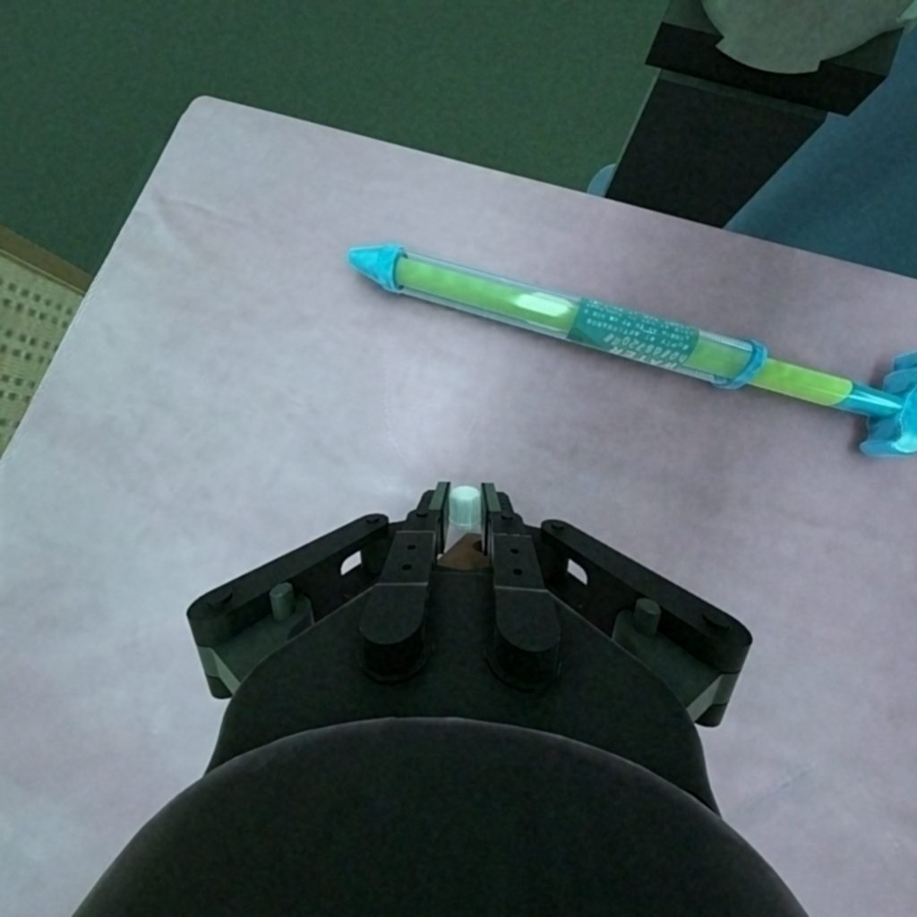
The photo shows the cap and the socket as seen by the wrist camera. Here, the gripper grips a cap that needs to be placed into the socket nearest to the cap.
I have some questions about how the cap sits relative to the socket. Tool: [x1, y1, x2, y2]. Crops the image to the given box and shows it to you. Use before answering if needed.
[400, 460, 530, 590]
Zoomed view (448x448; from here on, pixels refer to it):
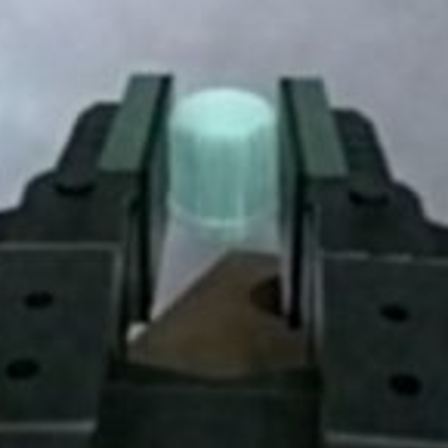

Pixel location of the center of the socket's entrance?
[306, 294]

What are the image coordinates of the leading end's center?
[224, 207]

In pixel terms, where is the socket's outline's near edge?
[310, 320]

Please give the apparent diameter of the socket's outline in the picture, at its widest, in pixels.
117

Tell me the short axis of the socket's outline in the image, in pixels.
49

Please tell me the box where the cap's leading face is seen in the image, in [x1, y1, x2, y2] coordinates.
[167, 176, 281, 241]

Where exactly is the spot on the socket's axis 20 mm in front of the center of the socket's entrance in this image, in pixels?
[302, 171]

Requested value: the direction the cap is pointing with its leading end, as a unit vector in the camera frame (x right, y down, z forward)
[0.03, 0.93, 0.36]

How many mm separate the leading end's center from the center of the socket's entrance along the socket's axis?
15.8 mm

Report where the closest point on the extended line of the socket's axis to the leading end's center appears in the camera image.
[303, 197]

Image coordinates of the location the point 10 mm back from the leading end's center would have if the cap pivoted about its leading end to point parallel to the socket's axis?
[221, 143]

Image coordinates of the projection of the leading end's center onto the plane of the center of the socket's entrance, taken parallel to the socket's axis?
[228, 305]

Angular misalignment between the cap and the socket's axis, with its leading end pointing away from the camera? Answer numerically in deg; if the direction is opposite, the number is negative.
15

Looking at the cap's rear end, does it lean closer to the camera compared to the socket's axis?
Yes

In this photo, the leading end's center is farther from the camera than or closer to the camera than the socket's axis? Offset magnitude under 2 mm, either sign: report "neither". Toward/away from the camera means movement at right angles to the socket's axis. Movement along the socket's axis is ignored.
Closer

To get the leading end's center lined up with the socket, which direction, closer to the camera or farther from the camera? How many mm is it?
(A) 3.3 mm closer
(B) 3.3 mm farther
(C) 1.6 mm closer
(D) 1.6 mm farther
B

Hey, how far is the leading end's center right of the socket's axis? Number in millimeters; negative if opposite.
-12.2

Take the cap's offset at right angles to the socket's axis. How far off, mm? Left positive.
12.2 mm
